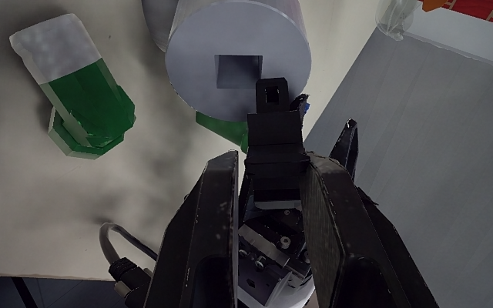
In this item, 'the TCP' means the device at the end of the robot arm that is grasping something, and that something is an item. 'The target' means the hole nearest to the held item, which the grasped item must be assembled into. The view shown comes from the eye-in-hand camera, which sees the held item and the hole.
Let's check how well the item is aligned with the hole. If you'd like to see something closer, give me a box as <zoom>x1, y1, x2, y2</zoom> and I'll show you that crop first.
<zoom>120, 0, 370, 250</zoom>
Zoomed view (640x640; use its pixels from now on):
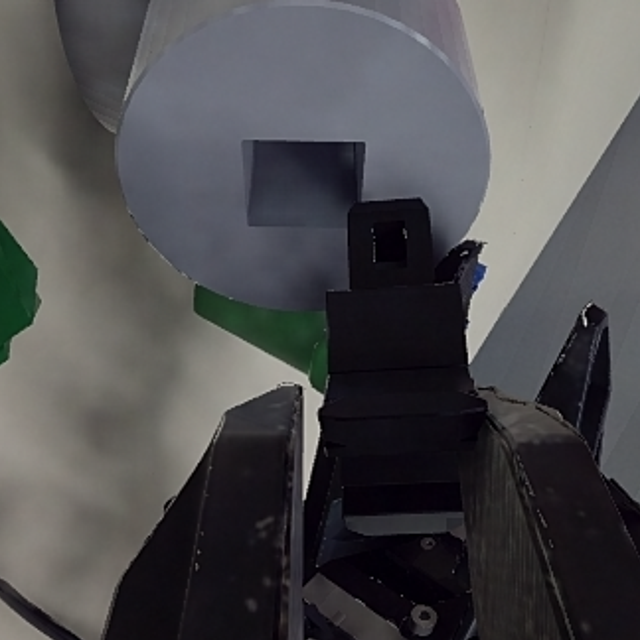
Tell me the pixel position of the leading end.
(387, 215)
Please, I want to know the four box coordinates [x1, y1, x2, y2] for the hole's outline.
[241, 139, 366, 228]
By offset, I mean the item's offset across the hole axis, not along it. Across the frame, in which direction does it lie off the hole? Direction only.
right
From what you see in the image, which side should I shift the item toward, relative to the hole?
The left
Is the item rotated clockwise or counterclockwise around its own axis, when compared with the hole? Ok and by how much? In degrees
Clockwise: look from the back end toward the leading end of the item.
counterclockwise, 7°
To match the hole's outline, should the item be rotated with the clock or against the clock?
with
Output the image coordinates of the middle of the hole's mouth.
(303, 186)
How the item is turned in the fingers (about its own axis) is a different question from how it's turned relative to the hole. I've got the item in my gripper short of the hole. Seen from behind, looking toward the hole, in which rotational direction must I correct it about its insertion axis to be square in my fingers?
Clockwise
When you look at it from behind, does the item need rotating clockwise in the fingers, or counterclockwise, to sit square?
clockwise
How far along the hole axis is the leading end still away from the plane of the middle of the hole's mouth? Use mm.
10.0 mm
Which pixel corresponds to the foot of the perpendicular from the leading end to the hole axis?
(302, 227)
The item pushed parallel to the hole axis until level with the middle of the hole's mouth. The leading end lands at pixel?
(384, 175)
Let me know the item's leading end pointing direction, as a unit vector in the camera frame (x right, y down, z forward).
[-0.01, -0.90, 0.44]
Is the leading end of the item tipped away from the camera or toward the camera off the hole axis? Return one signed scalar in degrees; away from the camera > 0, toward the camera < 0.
-11
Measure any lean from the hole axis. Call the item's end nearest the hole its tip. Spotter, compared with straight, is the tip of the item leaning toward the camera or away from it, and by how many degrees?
Toward the camera, 11°
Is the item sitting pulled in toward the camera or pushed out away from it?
Pulled in toward the camera, 1.5 mm.
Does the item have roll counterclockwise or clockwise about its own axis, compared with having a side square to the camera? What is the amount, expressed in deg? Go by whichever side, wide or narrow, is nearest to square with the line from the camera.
clockwise, 1°
